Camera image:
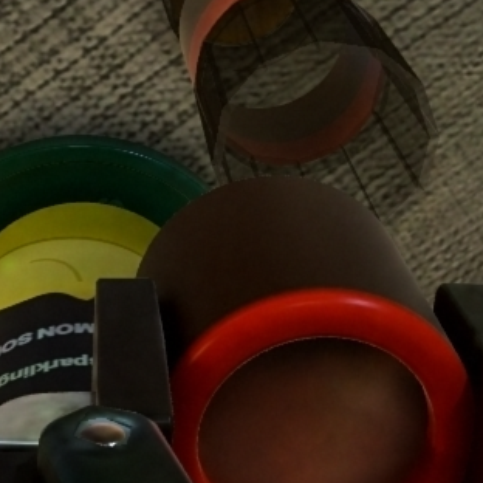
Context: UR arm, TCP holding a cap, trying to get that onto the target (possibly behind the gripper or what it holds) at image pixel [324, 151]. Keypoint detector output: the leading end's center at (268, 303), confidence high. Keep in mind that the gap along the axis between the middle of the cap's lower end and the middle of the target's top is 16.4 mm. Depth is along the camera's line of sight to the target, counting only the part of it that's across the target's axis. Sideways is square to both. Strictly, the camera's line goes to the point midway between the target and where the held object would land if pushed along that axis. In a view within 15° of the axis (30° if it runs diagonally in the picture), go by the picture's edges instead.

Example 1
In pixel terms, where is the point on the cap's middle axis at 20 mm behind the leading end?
(288, 375)
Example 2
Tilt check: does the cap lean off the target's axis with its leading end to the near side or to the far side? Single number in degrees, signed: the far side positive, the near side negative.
1
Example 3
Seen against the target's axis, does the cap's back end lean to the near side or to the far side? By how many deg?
near side, 1°
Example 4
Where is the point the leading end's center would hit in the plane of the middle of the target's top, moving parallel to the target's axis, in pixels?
(254, 253)
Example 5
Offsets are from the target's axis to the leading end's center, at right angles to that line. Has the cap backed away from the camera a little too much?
Yes
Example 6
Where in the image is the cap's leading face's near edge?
(222, 183)
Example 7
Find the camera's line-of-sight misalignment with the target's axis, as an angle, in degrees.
24°
